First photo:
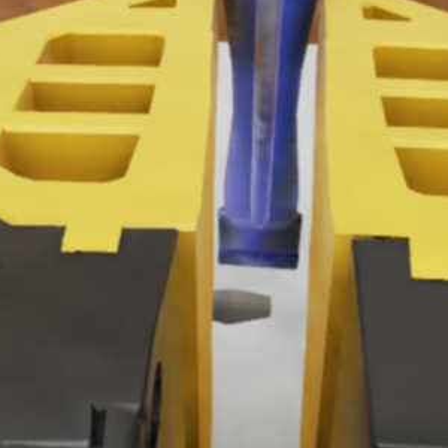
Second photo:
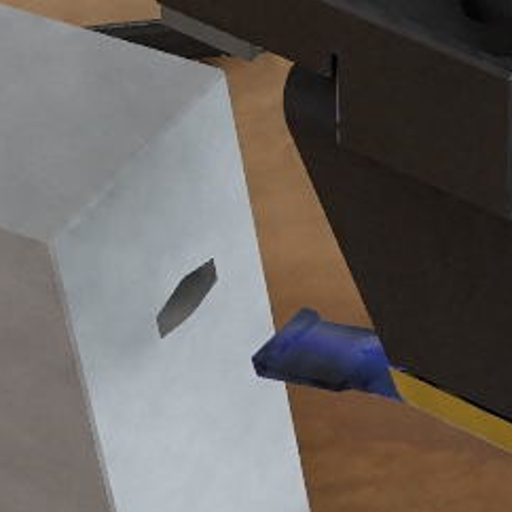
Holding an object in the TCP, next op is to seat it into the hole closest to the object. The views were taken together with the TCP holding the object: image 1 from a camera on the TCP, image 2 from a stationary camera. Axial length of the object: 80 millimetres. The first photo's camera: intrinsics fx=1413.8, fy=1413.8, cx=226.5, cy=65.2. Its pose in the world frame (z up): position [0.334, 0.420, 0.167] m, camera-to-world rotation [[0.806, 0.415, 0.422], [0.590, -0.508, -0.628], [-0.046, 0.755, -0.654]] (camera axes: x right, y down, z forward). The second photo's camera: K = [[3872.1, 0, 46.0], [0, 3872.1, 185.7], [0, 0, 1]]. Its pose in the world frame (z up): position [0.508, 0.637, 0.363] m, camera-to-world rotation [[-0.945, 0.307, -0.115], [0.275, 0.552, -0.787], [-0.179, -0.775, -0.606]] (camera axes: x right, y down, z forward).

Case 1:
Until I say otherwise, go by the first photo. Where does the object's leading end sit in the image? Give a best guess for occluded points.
(258, 258)

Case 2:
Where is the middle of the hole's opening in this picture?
(229, 306)

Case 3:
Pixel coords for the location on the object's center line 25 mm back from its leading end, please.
(261, 176)

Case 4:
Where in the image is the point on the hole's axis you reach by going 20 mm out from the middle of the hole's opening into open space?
(228, 232)

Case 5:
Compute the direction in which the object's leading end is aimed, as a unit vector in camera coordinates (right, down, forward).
[0.00, 0.53, 0.85]

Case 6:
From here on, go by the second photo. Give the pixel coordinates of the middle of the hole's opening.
(186, 296)

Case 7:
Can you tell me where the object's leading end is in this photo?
(279, 341)

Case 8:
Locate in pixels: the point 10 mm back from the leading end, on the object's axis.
(343, 355)

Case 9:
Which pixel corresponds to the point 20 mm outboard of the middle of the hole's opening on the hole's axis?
(318, 341)

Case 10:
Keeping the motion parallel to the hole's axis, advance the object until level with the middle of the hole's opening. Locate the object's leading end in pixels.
(163, 301)

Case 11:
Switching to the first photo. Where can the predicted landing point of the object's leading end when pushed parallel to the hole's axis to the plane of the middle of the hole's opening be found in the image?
(257, 322)

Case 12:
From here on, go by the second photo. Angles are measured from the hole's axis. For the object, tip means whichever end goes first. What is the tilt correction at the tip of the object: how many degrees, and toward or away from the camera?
7° toward the camera

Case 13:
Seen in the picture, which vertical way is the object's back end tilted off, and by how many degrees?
Up, 5°

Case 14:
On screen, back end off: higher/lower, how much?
Higher, 5°

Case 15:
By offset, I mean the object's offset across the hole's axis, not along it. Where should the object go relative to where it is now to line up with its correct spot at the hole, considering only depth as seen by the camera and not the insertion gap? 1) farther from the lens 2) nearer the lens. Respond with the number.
1

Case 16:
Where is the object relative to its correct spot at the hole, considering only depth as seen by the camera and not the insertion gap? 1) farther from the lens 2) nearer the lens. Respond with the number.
2

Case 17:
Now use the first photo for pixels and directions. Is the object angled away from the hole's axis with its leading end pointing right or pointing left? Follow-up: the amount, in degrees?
Left, 1 degree

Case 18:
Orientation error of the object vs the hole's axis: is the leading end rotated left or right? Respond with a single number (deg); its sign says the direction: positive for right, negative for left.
-1

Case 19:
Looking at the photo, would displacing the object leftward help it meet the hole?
Yes
